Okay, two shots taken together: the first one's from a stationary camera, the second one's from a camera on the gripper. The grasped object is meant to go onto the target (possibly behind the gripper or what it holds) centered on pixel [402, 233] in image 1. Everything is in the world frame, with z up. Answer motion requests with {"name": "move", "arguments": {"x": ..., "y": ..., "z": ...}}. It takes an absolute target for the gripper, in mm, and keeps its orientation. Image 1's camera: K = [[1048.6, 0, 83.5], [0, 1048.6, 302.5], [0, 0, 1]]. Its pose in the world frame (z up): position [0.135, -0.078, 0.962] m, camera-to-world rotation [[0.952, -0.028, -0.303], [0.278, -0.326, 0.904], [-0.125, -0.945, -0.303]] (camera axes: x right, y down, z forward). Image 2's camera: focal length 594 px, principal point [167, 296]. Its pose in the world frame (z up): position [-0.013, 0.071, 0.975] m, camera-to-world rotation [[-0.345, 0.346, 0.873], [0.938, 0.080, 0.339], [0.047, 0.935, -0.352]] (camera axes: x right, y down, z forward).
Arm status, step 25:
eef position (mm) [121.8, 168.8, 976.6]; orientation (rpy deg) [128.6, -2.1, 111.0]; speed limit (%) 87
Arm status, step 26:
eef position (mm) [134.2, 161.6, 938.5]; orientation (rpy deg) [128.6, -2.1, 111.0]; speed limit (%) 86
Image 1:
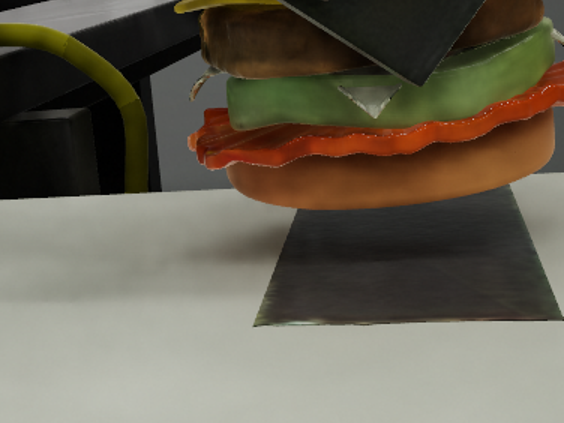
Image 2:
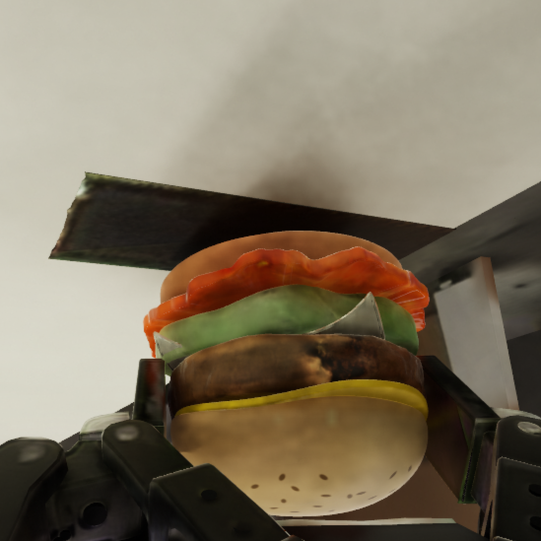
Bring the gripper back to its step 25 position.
{"name": "move", "arguments": {"x": 121.8, "y": 168.8, "z": 976.6}}
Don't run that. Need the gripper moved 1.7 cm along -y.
{"name": "move", "arguments": {"x": 134.2, "y": 144.6, "z": 938.5}}
